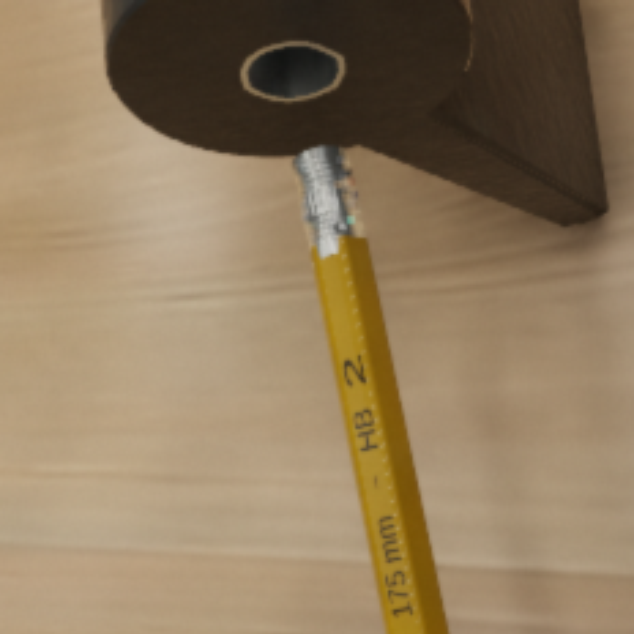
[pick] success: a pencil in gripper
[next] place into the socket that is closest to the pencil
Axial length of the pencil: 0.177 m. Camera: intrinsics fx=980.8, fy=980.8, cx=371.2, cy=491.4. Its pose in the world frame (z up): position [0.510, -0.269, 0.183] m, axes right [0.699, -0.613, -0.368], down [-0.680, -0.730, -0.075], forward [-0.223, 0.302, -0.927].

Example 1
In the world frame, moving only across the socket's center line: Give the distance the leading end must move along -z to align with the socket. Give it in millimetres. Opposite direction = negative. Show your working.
Move right ≈ -2.2 mm, along [0.76, -0.52, -0.38]
Move to the far side ≈ -5.4 mm, along [-0.31, 0.22, -0.92]
z: -2.2 × -0.38 + -5.4 × -0.92 = 5.8 mm
Answer: -5.8

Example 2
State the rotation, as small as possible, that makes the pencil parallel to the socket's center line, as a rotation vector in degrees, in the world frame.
[-1, 1, -5]

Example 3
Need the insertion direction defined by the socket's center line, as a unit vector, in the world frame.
[0.57, 0.82, 0.00]

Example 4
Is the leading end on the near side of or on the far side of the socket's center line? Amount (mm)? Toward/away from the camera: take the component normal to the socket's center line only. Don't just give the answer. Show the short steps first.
Leading end at (319, 160), socket at (293, 73)
Gap along the axis ≈ 9.2 mm
Pushed straight in, it lands at (312, 94)
Its miss has a component of 22.7 px to the far side
Scale that way ≈ 4.21 px/mm
Offset = 22.7 / 4.21 = 5.4 mm
Answer: Far side, 5.4 mm

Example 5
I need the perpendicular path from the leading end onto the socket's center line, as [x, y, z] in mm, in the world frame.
[0.0, 0.0, 5.8]

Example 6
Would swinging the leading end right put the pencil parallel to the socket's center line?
Yes

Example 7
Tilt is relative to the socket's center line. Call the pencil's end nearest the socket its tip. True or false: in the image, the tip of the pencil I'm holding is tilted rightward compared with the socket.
False

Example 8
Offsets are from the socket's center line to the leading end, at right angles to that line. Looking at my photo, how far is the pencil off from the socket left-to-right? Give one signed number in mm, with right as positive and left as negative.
+2.2 mm

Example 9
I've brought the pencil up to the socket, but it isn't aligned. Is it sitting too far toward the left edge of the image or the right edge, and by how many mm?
The right edge, 2.2 mm

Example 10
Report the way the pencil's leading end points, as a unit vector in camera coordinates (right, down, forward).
[-0.20, -0.97, 0.13]

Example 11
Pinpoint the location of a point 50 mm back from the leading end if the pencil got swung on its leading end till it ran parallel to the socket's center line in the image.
(360, 542)
